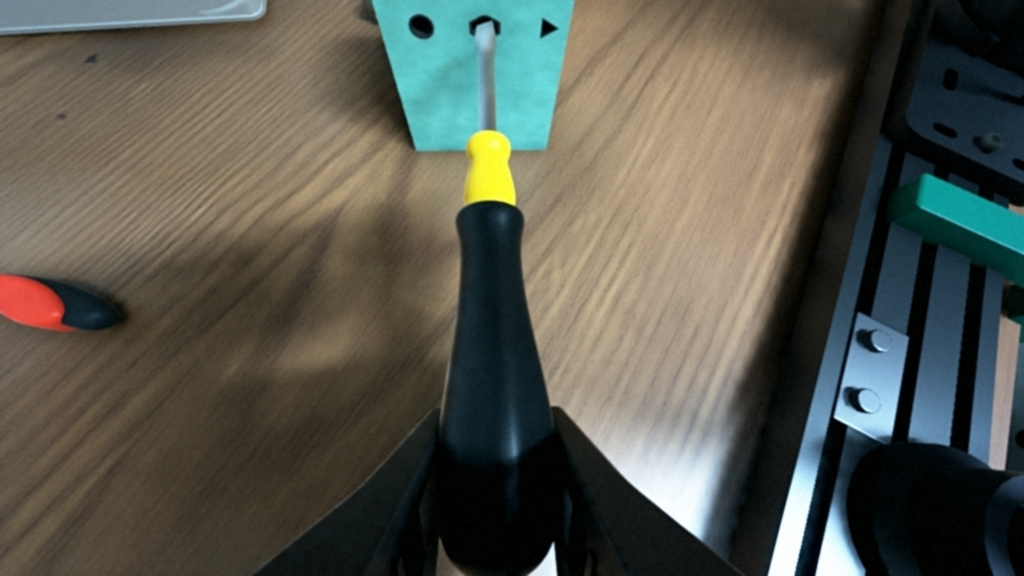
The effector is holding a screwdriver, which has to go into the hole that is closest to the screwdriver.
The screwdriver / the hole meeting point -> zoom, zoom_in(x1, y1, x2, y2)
zoom_in(440, 0, 560, 120)
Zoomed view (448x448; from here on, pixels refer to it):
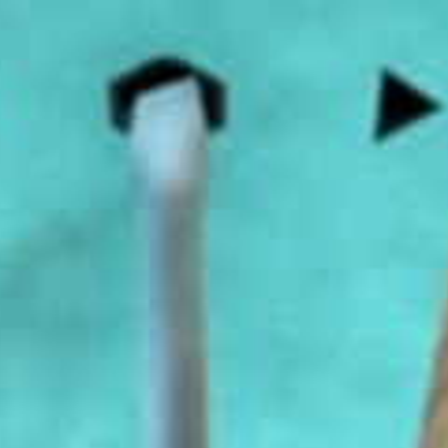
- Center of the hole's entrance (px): x=167, y=104
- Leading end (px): x=168, y=90
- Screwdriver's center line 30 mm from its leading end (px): x=174, y=372
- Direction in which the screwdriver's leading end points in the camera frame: [-0.04, -0.95, 0.30]
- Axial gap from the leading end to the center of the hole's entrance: 8.4 mm
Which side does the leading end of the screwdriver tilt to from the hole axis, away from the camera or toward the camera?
Toward
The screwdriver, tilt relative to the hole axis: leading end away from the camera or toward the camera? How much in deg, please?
Toward, 2°
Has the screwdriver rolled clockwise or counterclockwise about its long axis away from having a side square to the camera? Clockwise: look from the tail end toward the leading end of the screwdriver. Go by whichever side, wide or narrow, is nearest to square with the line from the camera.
Counterclockwise
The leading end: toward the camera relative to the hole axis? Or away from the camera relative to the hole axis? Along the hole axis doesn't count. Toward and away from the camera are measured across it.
Toward
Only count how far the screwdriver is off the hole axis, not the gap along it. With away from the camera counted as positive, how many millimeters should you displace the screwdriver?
7.1 mm
